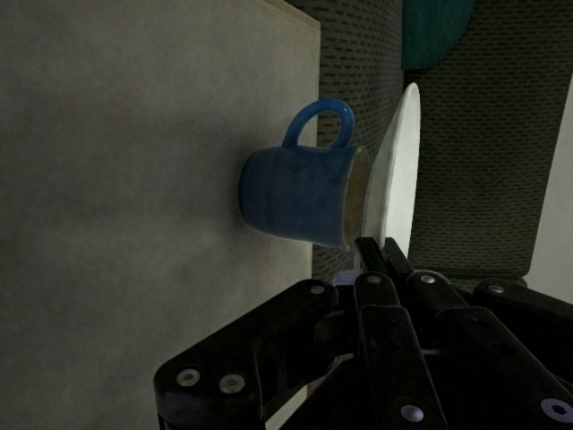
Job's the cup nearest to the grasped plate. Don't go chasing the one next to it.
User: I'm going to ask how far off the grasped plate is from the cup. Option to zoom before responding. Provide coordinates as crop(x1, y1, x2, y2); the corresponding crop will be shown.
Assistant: crop(270, 140, 490, 360)
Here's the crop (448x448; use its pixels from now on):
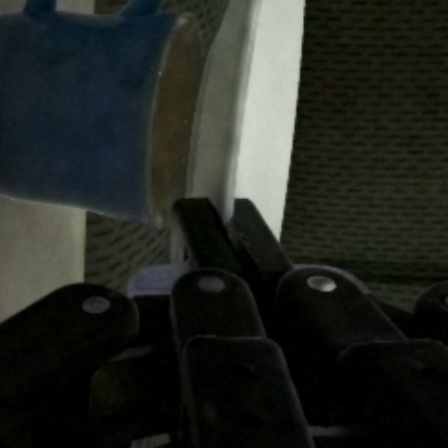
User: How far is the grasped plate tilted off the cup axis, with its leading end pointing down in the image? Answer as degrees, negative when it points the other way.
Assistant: 0
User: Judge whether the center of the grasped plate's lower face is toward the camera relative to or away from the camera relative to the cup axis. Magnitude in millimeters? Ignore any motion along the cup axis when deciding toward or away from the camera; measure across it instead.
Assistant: Can't tell exactly from this view: probably between 14 mm toward and 3 mm toward. A closer look or another angle would help.
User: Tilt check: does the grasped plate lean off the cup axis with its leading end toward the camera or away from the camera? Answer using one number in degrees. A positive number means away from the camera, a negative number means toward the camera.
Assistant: 0
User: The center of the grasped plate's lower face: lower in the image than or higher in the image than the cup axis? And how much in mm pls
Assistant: lower, 7 mm
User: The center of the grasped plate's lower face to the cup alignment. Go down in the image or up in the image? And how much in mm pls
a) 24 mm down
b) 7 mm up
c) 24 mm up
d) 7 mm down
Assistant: b
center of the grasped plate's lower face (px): (212, 150)
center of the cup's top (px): (179, 121)
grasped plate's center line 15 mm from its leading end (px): (268, 156)
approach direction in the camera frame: [-0.92, -0.12, 0.37]
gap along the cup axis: 11 mm
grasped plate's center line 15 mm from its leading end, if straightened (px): (268, 157)
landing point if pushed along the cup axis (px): (172, 145)
